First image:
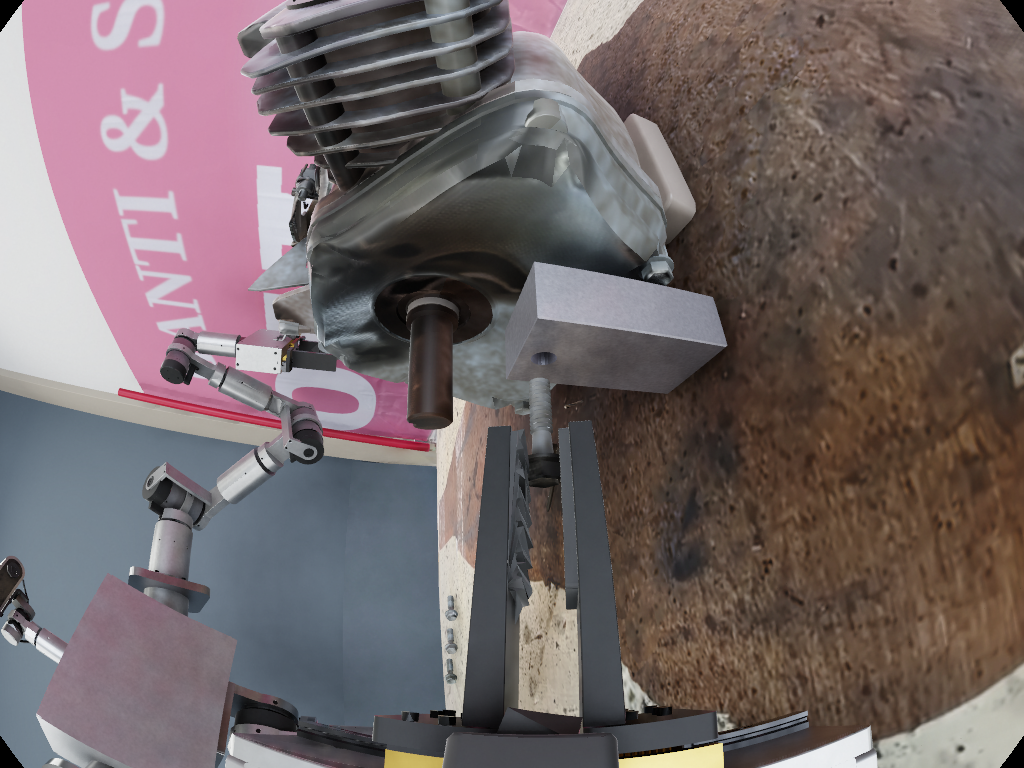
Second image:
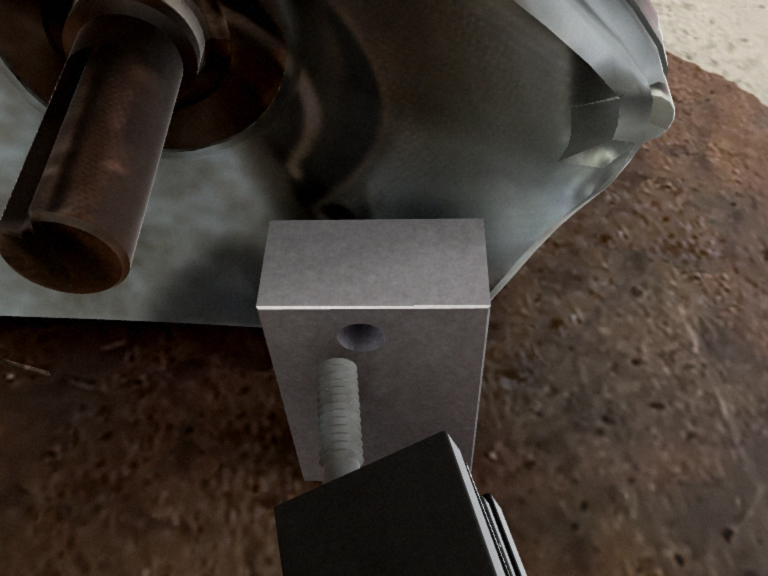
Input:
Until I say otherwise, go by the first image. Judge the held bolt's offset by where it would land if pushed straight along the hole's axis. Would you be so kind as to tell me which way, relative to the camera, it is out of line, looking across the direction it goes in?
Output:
Away from the camera

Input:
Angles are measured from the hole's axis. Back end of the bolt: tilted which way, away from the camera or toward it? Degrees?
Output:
Toward the camera, 6°

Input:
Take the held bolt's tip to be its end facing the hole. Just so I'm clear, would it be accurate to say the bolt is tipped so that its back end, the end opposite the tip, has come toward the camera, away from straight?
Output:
Yes

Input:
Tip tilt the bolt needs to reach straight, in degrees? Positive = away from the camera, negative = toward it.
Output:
-6°

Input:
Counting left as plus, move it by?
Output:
-2 mm

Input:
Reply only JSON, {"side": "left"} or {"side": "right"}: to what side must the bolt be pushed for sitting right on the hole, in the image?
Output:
{"side": "right"}
